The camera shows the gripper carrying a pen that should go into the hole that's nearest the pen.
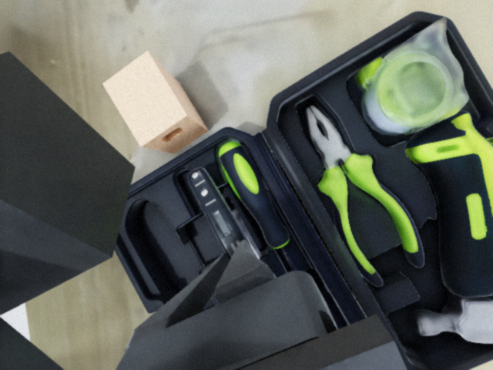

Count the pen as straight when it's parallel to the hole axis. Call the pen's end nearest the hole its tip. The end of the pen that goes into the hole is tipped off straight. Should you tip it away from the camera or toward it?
toward
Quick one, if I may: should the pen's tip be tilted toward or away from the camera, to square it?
Toward
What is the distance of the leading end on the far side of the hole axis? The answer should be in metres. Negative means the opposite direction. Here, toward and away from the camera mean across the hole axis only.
-0.004
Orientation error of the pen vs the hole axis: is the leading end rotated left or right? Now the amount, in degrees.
2° right
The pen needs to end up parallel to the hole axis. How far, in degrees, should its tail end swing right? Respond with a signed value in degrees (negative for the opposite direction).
+2
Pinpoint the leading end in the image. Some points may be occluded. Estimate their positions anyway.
(194, 170)
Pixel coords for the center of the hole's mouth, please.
(172, 134)
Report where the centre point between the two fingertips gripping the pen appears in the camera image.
(238, 254)
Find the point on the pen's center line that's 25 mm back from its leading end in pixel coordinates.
(210, 198)
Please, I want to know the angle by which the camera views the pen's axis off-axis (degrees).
71
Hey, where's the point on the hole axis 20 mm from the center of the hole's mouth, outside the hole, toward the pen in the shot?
(186, 156)
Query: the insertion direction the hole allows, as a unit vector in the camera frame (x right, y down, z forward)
[-0.52, -0.85, 0.01]
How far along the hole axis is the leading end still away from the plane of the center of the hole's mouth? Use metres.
0.033 m
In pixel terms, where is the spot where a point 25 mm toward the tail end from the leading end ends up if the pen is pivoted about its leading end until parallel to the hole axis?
(212, 198)
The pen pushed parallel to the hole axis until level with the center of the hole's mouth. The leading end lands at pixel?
(172, 133)
